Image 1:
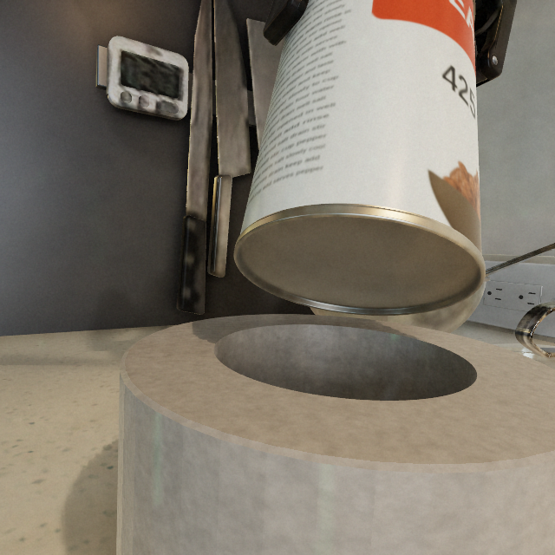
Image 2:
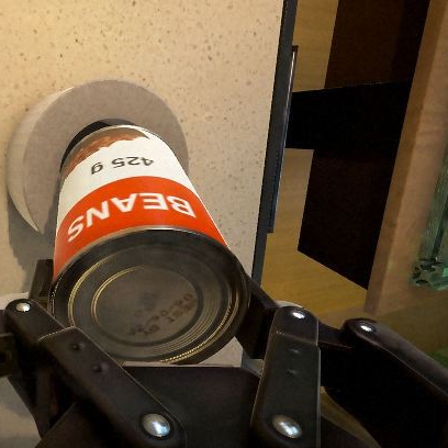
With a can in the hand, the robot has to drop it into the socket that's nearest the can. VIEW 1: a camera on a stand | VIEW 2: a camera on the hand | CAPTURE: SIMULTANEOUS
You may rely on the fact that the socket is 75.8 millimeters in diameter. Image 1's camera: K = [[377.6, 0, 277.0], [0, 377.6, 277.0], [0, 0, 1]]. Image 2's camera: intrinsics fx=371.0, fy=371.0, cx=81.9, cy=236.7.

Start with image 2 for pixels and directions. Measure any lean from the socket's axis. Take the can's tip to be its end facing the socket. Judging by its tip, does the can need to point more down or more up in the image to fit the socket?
down

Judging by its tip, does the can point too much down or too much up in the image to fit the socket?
up

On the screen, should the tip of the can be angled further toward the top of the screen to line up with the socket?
No

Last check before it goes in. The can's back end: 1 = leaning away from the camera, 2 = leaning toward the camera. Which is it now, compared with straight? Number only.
2

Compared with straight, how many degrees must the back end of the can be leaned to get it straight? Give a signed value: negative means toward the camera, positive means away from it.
+15°

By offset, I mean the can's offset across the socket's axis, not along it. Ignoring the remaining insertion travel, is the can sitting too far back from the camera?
No.

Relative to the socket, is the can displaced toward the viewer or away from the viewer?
Toward the viewer

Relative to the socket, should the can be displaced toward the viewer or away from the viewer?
Away from the viewer

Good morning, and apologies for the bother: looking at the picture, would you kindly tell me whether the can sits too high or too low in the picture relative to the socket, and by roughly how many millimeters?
Too low, by 3.8 mm

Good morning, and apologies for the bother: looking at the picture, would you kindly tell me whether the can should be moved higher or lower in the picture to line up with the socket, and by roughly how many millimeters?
Higher, by 3.8 mm

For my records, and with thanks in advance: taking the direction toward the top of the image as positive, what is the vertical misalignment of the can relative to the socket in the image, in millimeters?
-3.8 mm
